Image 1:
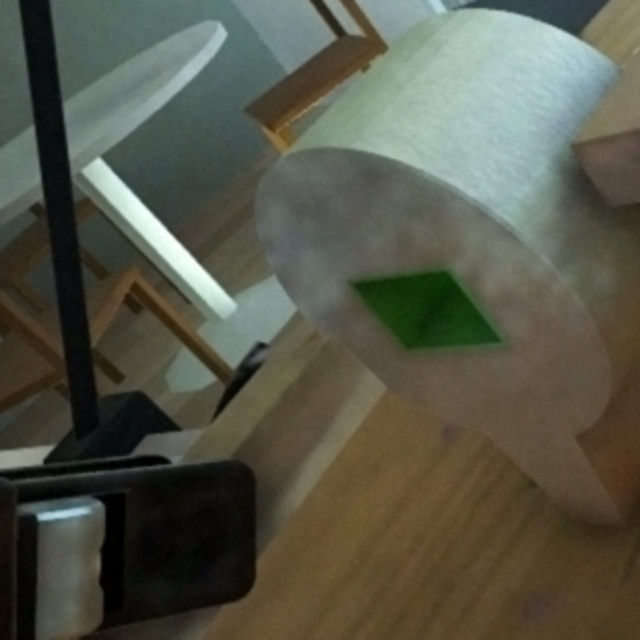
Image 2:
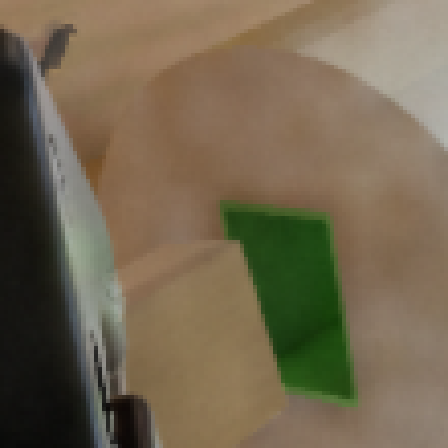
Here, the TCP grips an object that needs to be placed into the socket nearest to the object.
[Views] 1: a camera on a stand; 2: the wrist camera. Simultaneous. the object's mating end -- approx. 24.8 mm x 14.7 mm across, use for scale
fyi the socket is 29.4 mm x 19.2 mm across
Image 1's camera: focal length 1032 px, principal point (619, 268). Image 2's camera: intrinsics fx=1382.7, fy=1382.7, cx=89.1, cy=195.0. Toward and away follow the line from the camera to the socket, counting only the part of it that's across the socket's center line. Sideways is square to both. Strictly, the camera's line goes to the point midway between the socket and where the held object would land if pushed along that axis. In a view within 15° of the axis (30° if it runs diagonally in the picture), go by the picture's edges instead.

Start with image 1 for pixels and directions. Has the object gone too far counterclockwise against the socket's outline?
Yes

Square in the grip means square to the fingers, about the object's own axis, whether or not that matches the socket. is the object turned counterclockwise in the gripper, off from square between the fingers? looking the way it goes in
yes

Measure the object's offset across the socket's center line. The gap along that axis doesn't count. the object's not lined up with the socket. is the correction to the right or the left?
to the right

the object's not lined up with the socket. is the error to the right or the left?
to the left
